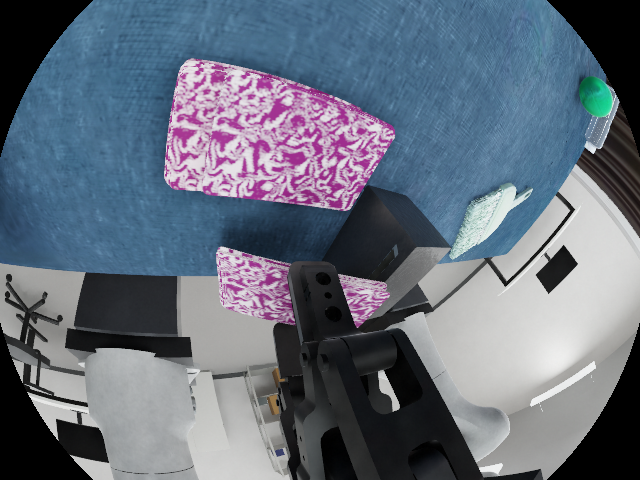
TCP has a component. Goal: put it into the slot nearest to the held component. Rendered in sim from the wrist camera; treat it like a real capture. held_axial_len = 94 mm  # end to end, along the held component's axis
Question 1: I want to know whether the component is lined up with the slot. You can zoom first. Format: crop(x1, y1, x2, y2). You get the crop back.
crop(170, 200, 450, 480)
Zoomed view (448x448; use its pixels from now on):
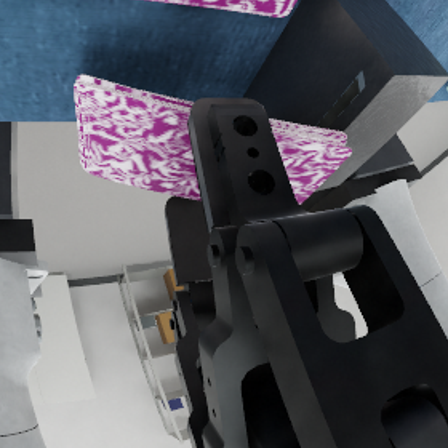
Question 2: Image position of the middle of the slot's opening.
(316, 133)
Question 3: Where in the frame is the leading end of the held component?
(320, 183)
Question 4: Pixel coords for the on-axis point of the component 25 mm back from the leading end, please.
(259, 173)
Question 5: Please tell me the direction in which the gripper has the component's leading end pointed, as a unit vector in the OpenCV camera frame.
[0.96, 0.23, 0.15]
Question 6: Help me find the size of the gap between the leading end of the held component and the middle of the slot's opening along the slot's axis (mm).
3.3
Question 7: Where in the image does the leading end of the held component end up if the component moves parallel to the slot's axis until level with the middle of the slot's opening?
(326, 181)
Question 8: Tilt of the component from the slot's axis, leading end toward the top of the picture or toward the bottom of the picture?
Down
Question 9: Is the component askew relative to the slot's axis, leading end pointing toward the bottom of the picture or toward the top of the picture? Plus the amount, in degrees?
17 degrees down
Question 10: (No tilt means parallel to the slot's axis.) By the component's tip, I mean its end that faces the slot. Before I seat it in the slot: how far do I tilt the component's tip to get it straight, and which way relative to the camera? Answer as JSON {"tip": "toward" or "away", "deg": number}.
{"tip": "away", "deg": 18}
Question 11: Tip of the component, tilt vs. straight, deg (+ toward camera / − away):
18°
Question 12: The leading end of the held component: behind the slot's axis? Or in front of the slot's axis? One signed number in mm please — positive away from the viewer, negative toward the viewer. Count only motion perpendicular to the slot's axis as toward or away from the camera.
-1.6
